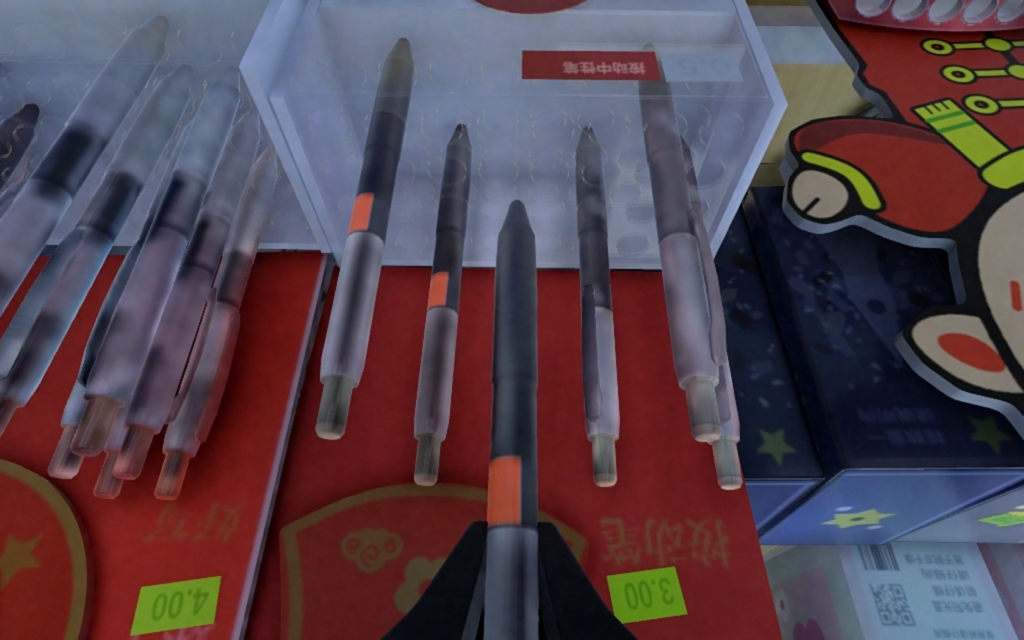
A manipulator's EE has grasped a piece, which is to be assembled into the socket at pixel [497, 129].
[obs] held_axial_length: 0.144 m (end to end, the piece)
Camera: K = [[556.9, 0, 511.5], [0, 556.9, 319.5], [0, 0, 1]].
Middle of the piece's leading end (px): [517, 202]
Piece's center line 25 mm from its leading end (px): [516, 271]
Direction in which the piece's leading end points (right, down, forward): [0.02, -0.83, 0.56]
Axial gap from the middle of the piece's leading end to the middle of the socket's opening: 28.6 mm
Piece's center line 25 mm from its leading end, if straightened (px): [516, 271]

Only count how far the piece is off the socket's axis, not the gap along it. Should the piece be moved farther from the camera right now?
No

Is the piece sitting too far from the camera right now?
Yes

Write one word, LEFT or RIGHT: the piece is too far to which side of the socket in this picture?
RIGHT

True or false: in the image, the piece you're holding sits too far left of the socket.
False

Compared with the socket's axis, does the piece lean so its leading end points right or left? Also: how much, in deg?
0°

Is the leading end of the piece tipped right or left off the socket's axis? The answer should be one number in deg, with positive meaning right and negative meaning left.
0
